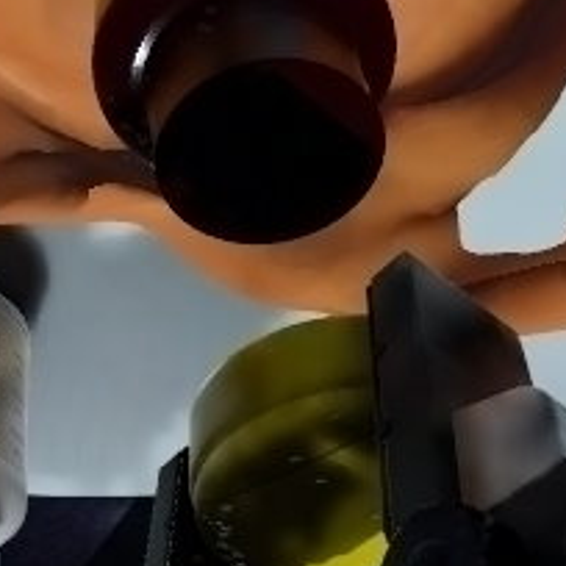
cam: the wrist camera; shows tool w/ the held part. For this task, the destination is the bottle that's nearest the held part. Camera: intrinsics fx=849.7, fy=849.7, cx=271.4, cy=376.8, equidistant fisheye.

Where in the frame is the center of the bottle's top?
(271, 158)
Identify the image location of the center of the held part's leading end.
(336, 419)
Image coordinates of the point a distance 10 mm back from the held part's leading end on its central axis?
(348, 479)
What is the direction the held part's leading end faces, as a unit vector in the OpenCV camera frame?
[-0.10, -0.75, 0.65]
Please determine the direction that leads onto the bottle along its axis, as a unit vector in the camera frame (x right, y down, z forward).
[-0.16, -0.78, 0.61]
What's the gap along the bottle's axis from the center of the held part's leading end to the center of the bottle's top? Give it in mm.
30.0 mm
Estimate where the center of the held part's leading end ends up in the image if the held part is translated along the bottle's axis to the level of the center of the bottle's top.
(297, 265)
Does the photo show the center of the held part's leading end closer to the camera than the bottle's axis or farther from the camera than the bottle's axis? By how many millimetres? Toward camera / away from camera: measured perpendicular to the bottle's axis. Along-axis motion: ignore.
21.9 mm farther
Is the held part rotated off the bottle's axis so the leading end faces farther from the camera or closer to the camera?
farther
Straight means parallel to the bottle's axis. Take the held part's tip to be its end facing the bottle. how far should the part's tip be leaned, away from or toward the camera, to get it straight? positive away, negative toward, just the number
-3°
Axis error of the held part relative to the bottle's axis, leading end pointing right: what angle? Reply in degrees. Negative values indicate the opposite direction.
2
